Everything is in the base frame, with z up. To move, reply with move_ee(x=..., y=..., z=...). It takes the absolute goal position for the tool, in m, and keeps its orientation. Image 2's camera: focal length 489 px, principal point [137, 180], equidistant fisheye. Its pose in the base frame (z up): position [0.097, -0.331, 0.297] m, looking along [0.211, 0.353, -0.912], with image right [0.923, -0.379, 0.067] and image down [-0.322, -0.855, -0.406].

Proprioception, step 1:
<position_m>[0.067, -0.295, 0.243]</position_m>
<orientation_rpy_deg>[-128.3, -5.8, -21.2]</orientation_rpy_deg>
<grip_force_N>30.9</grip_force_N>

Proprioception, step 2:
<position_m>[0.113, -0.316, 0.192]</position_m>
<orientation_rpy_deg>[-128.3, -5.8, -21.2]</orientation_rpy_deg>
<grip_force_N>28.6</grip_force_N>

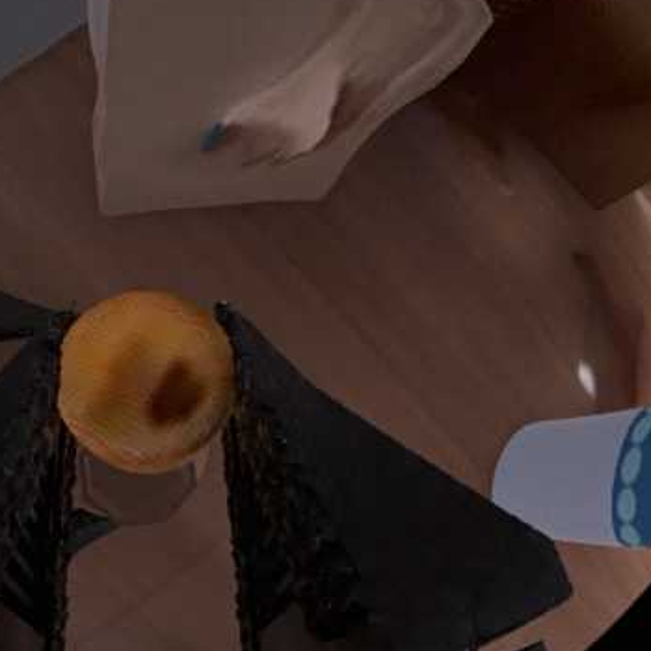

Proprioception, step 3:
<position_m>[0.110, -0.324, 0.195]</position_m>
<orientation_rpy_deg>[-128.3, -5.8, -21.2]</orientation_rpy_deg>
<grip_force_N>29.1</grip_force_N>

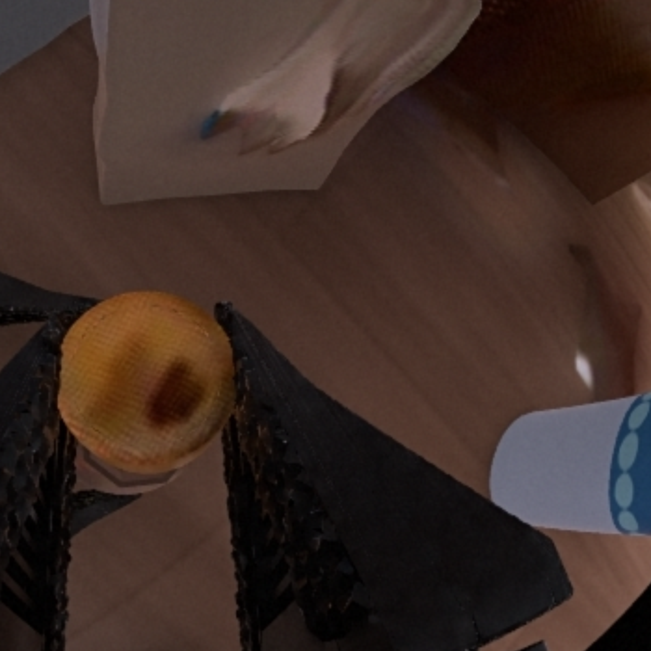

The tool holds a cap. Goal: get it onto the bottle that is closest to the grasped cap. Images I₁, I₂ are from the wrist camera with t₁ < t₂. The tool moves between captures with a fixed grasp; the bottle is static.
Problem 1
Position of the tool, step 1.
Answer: [0.067, -0.295, 0.243]
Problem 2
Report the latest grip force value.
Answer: 29.1 N
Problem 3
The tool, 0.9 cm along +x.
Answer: move_ee(x=0.119, y=-0.324, z=0.195)
